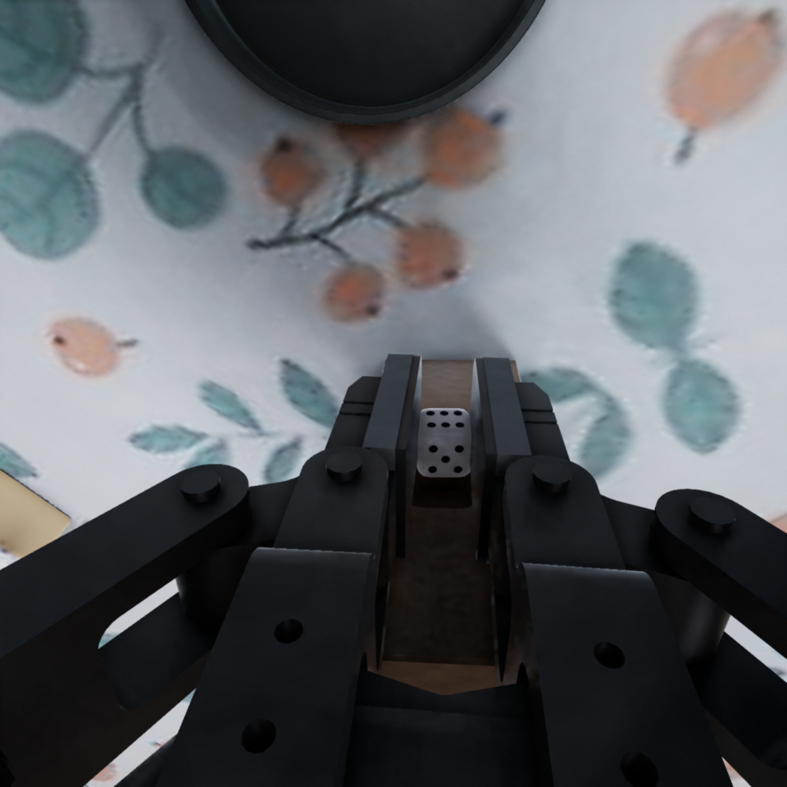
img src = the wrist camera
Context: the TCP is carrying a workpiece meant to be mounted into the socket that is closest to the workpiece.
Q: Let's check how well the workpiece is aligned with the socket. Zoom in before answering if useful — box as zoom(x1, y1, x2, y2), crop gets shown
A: zoom(360, 390, 490, 520)
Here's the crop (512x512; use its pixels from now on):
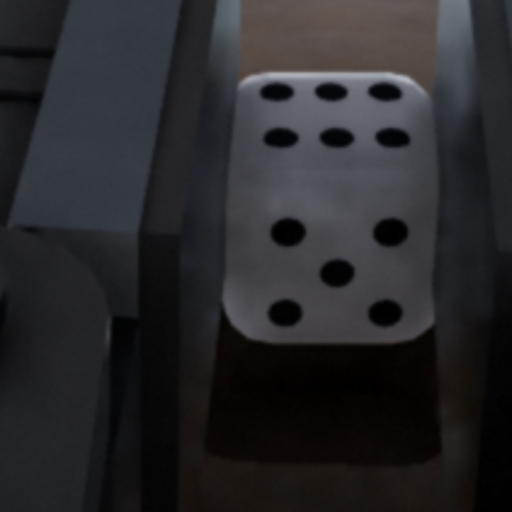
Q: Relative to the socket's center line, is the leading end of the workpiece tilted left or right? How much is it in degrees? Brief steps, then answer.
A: Leading end at (325, 294)
10 mm back along its center line: (332, 148)
If it were straight, that would be at (328, 148)
The difference has a component of 3.9 px right
At about 18.52 px/mm, that's 3.9 / 18.52 = 0.2 mm
Its back end leans asin(0.2 / 10) = 1° that way, so its leading end points left
Answer: Left, 1 deg
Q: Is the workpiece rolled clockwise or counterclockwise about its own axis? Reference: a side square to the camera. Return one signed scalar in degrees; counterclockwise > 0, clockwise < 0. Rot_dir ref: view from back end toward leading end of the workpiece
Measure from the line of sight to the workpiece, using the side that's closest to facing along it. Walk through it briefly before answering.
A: Across its leading end, its midline runs from (223, 294) to (427, 294)
Square to the camera, that would run from (224, 288) to (427, 300)
So it's rolled about 5° counterclockwise
Answer: 5
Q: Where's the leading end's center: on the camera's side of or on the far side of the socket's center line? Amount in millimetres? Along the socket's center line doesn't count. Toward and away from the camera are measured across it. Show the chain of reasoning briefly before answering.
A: Leading end at (325, 294), socket at (319, 375)
Gap along the axis ≈ 1.9 mm
Pushed straight in, it lands at (325, 320)
Its miss has a component of 55.4 px away from the camera
Scale that way ≈ 11.34 px/mm
Offset = 55.4 / 11.34 = 4.9 mm
Answer: Far side, 4.9 mm
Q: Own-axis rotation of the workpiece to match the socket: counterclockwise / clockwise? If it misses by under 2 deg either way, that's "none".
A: Clockwise
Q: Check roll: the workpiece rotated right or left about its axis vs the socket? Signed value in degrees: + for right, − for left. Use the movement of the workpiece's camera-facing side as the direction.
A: 4
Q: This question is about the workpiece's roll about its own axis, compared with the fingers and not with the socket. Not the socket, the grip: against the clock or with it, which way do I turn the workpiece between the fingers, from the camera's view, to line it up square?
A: with
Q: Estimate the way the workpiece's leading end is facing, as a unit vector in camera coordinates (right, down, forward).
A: [0.01, 0.86, 0.51]
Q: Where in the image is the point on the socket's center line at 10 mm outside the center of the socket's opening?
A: (322, 229)
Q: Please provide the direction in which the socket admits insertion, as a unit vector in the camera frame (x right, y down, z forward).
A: [0.03, 0.86, 0.51]
